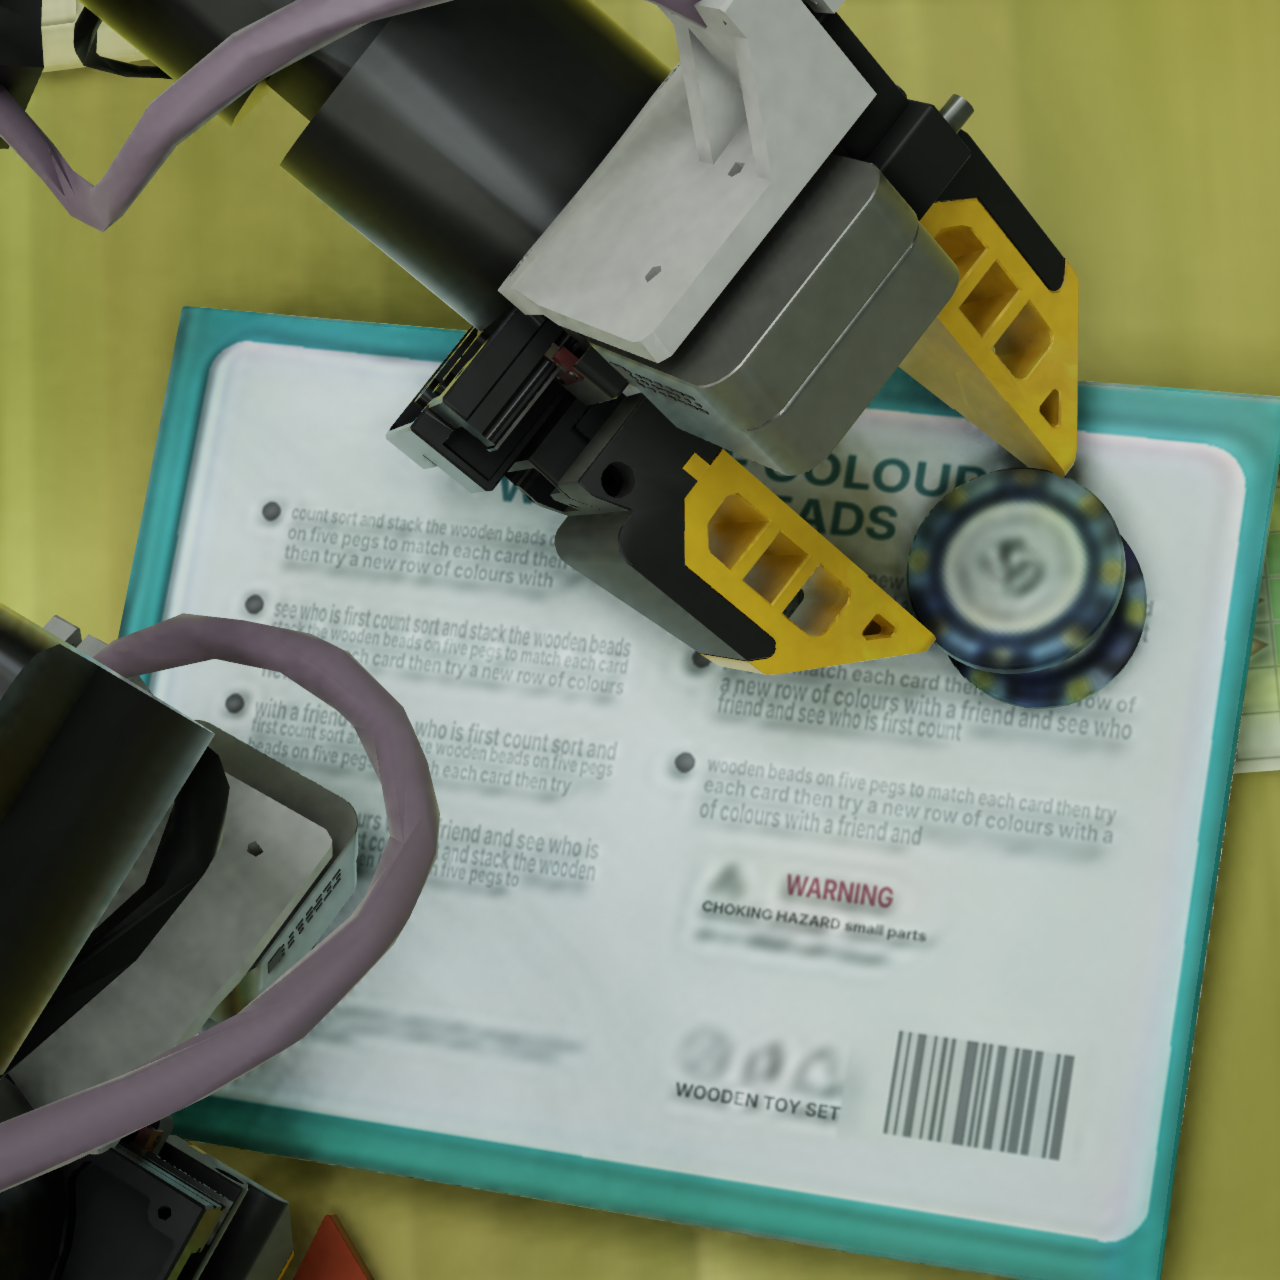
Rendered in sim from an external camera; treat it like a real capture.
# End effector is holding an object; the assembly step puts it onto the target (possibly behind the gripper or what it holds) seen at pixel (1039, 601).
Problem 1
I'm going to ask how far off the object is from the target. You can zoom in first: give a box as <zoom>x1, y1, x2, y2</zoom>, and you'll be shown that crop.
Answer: <zoom>760, 410, 1190, 840</zoom>
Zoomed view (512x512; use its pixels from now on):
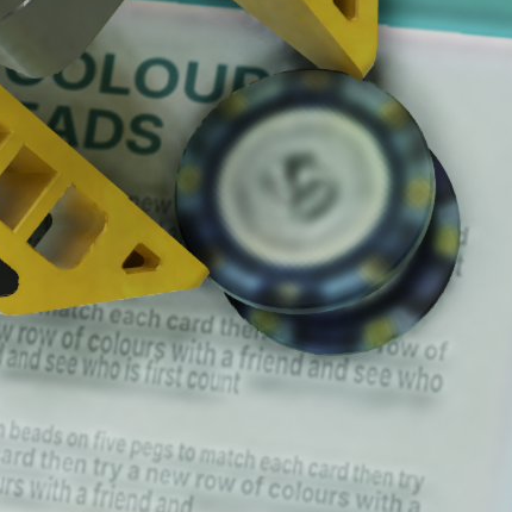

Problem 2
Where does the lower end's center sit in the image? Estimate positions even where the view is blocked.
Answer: (305,193)

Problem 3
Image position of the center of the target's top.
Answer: (332,228)

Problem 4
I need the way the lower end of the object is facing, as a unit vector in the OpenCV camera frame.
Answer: [0.28, 0.35, 0.89]

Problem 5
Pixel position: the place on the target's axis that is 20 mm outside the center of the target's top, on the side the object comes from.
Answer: (331,205)

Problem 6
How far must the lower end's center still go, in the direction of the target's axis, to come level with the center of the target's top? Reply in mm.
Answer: Can't tell exactly when looking along the axis: roughly 0 to 22 mm. A look from the side would help.

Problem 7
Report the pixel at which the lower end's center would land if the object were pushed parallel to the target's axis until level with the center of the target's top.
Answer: (306,210)

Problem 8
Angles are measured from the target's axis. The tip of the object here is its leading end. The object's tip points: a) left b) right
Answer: b

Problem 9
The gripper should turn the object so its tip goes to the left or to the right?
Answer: So the tip goes to the left.

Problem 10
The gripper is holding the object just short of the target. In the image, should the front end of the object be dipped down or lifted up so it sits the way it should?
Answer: up

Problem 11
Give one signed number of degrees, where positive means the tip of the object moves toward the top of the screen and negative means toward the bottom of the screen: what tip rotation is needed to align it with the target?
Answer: 12

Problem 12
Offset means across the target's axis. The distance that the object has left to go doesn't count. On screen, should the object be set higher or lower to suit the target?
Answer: lower

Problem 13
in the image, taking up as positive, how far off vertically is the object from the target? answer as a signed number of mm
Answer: +3.0 mm
